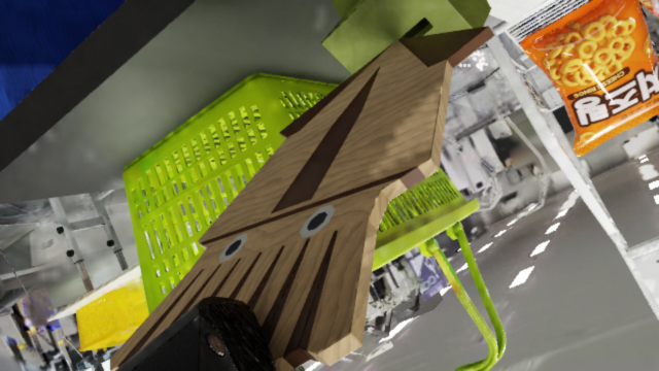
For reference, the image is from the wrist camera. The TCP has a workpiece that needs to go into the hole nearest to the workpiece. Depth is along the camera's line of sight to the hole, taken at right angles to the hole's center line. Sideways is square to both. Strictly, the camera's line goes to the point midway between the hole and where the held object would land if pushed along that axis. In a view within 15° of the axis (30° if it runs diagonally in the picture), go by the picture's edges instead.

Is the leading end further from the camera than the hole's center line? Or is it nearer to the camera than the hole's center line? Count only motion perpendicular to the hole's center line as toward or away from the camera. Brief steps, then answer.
Leading end at [399, 43], hole at [398, 47]
Gap along the axis ≈ 2.2 mm
Pushed straight in, it lands at [401, 41]
Its miss has a component of 6.6 px nearer to the camera
Scale that way ≈ 1.66 px/mm
Offset = 6.6 / 1.66 = 4.0 mm
=> nearer
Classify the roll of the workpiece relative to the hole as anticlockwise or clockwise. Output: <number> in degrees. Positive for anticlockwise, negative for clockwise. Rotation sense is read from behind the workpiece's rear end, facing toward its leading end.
-10
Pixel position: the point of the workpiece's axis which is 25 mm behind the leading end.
[384, 68]
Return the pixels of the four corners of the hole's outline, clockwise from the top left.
[366, 66], [424, 17], [433, 26], [375, 74]
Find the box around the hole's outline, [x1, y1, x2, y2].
[366, 17, 433, 74]
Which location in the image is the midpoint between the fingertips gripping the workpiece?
[242, 322]
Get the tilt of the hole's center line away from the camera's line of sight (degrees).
33
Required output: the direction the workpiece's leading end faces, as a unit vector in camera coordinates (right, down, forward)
[0.39, -0.66, 0.64]
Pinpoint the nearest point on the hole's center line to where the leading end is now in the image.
[397, 49]
